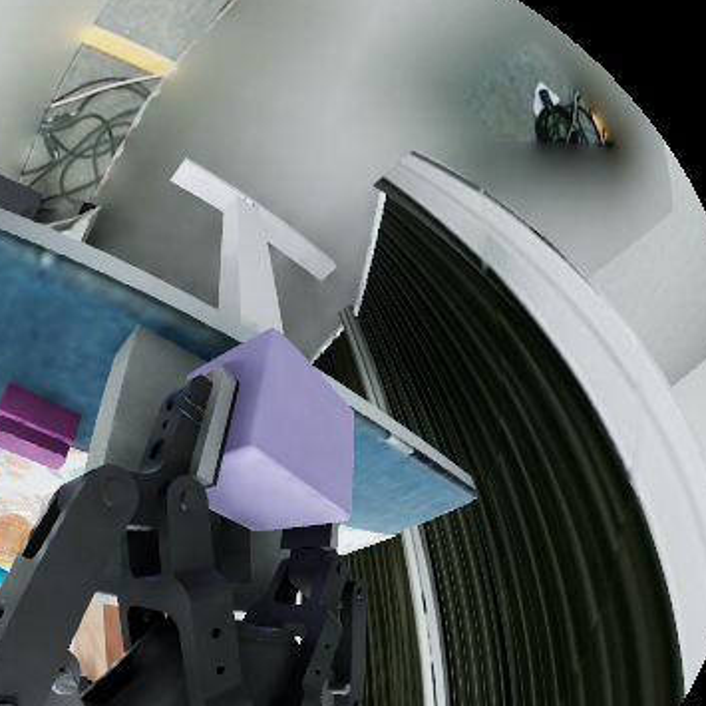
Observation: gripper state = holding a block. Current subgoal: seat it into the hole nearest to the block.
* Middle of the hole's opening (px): [200, 521]
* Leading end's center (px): [221, 456]
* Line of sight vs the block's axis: 45.3°
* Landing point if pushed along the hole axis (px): [191, 475]
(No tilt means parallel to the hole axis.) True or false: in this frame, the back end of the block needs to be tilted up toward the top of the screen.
True
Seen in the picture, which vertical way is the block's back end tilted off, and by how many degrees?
Down, 11.5°
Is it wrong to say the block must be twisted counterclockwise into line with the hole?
No
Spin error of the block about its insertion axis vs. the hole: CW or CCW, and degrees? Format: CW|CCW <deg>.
CW 6.3
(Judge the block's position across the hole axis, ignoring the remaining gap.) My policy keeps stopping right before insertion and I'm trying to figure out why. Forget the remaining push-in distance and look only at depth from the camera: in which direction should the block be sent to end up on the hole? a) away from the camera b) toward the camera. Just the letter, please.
b
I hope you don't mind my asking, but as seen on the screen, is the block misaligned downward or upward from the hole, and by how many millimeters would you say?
Upward, 19.1 mm
